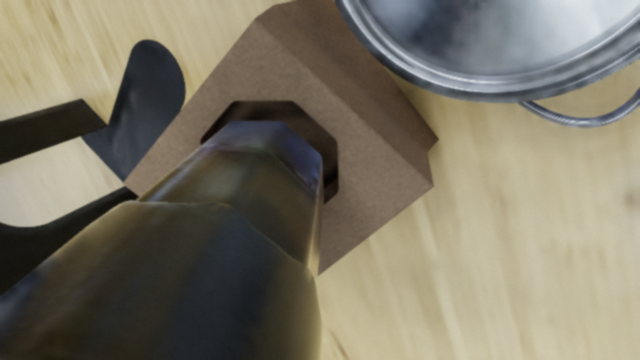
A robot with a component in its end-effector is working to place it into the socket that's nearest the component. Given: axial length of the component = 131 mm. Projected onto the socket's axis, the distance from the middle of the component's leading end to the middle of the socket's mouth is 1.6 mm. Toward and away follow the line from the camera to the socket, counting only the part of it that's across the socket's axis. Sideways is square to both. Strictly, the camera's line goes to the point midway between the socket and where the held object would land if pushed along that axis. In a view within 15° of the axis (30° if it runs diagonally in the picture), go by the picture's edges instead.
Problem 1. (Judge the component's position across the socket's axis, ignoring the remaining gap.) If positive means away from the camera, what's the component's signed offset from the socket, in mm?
+4.9 mm
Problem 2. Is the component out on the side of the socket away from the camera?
Yes
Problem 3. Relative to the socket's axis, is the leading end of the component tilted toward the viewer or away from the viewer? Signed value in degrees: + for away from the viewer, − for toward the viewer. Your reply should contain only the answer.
+1
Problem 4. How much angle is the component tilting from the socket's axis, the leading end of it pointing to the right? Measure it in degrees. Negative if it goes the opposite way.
+1
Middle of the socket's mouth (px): (270, 166)
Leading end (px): (263, 176)
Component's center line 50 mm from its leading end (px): (228, 245)
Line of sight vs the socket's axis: 30 degrees
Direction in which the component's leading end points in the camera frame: [0.13, -0.46, 0.88]
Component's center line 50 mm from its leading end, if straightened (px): (229, 248)
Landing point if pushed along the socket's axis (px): (264, 174)
